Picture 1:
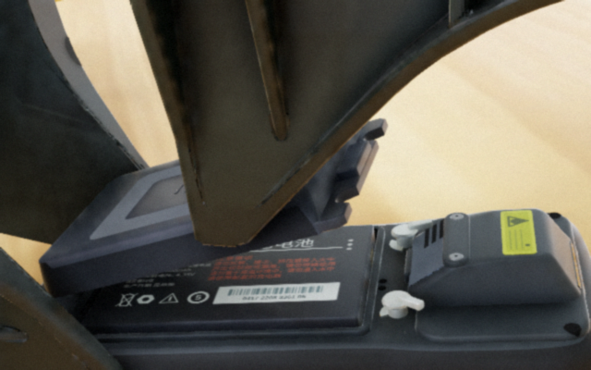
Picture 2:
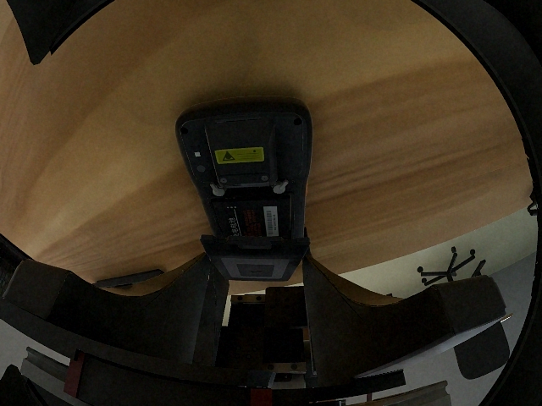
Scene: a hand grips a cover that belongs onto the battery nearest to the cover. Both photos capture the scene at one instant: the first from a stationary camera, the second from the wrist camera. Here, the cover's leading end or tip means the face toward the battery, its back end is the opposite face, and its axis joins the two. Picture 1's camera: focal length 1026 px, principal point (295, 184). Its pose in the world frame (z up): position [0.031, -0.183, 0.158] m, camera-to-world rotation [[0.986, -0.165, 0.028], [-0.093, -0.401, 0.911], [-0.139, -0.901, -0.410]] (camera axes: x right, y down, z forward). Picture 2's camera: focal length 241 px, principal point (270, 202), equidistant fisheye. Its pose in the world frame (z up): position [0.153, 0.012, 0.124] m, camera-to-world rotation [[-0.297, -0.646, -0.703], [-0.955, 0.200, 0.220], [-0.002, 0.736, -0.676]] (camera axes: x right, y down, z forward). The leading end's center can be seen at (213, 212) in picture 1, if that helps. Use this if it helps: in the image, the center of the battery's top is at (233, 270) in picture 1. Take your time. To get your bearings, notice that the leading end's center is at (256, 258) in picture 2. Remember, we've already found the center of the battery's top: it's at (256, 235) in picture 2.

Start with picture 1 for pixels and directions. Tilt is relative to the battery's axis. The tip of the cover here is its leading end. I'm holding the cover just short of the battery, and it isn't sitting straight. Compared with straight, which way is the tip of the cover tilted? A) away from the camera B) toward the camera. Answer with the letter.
B
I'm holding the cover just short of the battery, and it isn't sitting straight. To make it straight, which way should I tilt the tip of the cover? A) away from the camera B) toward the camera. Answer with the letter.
A
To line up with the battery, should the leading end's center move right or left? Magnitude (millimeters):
right, 2 mm
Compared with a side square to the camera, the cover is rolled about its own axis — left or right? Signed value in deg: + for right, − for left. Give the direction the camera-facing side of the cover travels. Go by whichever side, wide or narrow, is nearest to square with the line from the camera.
-28
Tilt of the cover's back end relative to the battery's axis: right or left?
left
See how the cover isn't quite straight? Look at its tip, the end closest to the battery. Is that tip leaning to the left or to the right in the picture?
Right
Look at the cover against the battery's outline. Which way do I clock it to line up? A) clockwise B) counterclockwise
B
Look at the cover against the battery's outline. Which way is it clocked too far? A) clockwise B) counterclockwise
A
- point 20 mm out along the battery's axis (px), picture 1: (221, 205)
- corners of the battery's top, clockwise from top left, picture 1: (132, 235), (374, 221), (358, 314), (76, 326)
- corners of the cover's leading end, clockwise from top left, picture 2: (198, 233), (312, 236), (291, 272), (222, 271)
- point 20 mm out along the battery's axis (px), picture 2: (255, 259)
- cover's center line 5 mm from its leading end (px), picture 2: (255, 265)
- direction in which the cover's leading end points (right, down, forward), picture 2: [0.01, -0.88, 0.48]
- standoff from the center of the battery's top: 18 mm
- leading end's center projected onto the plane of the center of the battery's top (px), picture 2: (257, 237)
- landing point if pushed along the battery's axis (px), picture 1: (225, 271)
